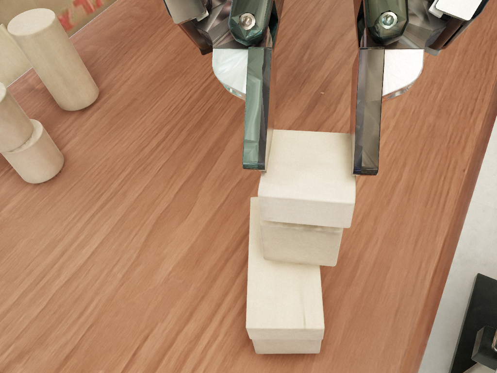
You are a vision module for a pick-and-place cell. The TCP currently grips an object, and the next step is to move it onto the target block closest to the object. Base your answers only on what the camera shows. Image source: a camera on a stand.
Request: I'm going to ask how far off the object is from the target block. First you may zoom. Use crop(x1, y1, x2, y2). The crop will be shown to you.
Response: crop(240, 110, 400, 270)
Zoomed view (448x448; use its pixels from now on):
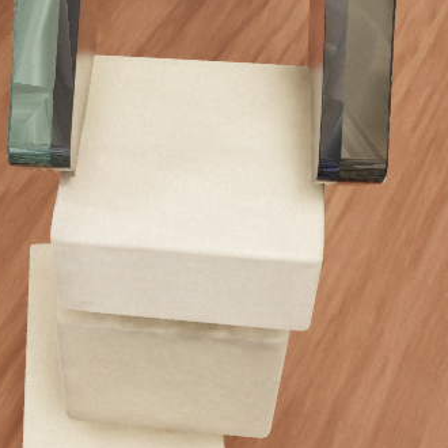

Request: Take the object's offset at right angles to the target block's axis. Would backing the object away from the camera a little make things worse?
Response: No

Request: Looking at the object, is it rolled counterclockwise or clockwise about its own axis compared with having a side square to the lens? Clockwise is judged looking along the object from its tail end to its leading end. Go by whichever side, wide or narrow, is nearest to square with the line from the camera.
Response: clockwise

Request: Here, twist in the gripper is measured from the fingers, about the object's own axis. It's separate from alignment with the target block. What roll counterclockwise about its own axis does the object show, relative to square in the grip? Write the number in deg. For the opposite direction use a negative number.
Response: -2

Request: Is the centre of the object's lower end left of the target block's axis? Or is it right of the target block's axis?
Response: right

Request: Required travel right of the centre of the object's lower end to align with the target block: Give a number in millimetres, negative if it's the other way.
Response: -2

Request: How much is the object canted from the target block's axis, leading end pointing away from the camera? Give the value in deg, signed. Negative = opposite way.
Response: -1

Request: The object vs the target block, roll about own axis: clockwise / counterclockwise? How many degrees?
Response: 1 degree clockwise
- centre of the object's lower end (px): (190, 224)
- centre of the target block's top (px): (178, 229)
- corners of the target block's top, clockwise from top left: (81, 135), (295, 146), (290, 339), (50, 320)
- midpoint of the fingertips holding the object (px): (193, 177)
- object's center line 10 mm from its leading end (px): (192, 173)
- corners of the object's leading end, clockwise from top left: (88, 130), (314, 145), (310, 334), (56, 311)
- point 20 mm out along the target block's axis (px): (179, 130)
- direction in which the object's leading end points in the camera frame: [0.09, 0.61, 0.79]
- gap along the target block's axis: 6 mm
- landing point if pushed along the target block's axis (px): (190, 251)
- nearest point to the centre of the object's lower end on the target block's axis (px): (178, 202)
